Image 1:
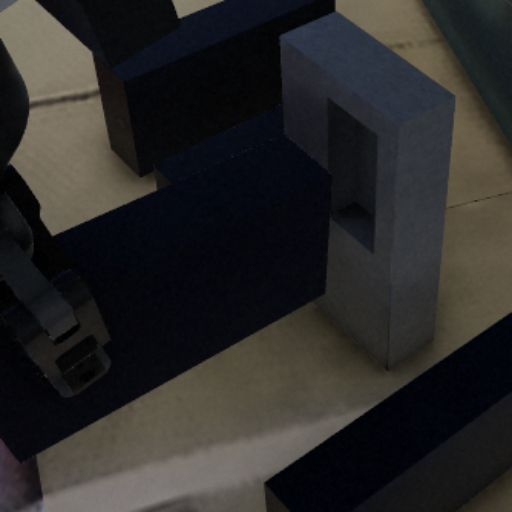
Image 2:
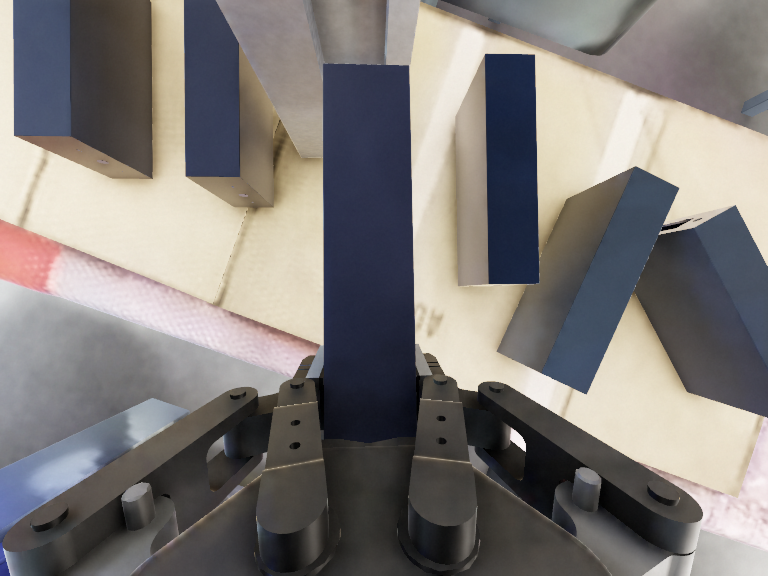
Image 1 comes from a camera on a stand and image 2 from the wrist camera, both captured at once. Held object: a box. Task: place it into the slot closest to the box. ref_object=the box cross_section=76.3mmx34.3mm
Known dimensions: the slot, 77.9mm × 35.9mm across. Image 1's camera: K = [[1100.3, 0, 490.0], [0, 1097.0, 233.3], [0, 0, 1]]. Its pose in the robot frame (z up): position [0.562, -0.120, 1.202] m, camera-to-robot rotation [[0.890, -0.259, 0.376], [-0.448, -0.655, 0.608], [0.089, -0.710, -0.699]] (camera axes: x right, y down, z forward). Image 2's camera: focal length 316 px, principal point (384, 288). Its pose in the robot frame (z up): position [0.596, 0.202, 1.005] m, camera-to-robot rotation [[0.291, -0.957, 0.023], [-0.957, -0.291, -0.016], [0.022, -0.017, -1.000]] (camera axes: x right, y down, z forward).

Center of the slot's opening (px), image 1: (351, 178)
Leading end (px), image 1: (306, 216)
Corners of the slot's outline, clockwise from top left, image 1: (327, 96), (377, 135), (374, 255), (328, 216)
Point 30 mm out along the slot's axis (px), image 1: (301, 205)
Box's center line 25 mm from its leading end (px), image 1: (261, 238)
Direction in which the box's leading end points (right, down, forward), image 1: [0.71, -0.41, 0.58]
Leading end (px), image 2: (366, 120)
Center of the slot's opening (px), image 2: (351, 57)
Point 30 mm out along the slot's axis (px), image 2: (352, 115)
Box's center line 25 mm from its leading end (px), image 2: (367, 168)
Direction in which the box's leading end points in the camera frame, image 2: [-0.02, -1.00, 0.06]
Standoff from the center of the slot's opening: 33.1 mm
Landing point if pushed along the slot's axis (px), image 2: (365, 57)
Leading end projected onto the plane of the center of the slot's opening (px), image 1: (361, 186)
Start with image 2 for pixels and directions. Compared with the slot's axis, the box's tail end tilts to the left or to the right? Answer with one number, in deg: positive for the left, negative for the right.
0
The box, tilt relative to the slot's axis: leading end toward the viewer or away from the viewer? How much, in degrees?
Away, 3°
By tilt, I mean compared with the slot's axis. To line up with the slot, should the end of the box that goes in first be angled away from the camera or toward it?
toward
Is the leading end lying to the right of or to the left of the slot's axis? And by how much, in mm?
Right, 7.2 mm
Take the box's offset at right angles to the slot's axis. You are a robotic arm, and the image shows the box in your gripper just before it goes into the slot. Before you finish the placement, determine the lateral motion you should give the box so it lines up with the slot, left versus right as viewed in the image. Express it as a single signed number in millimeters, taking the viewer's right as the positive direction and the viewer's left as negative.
-7.2 mm
